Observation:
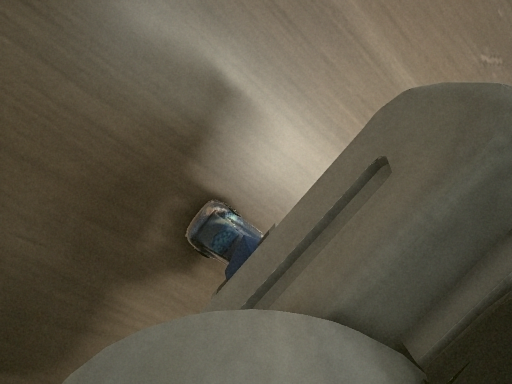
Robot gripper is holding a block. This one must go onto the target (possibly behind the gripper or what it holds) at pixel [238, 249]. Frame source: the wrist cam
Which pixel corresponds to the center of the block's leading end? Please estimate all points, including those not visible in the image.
[253, 259]

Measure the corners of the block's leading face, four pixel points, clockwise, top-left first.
[243, 234], [282, 248], [262, 283], [224, 271]

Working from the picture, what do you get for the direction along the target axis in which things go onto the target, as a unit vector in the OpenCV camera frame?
[-0.31, -0.24, 0.92]

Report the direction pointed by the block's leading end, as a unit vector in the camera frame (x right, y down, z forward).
[-0.19, -0.33, 0.92]

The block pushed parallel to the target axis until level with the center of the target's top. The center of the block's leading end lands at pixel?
[247, 251]

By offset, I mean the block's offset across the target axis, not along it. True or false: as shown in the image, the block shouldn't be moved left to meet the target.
False

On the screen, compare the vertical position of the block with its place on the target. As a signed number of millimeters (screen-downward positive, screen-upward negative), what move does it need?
-1.7 mm

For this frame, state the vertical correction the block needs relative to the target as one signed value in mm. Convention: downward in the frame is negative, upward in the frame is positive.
+1.7 mm

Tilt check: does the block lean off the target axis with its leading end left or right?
Right

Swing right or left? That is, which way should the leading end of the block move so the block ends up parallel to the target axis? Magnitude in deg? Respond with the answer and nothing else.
Left, 7°

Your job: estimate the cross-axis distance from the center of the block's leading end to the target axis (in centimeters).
0.55 cm

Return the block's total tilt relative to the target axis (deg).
9°
